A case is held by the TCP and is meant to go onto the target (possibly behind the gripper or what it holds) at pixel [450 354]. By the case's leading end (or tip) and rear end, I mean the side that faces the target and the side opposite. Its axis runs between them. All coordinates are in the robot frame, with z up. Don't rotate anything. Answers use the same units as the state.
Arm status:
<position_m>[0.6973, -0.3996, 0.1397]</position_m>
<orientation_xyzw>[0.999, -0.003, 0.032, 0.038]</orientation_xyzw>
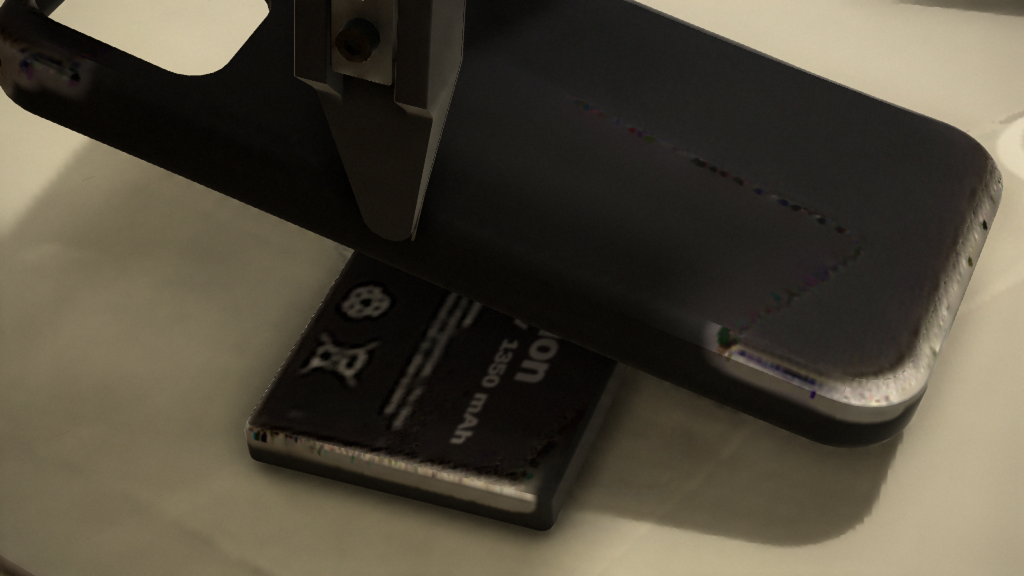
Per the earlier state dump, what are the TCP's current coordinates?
[0.6973, -0.3996, 0.1397]
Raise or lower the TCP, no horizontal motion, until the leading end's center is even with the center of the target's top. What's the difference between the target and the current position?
[0.0000, 0.0000, -0.0229]
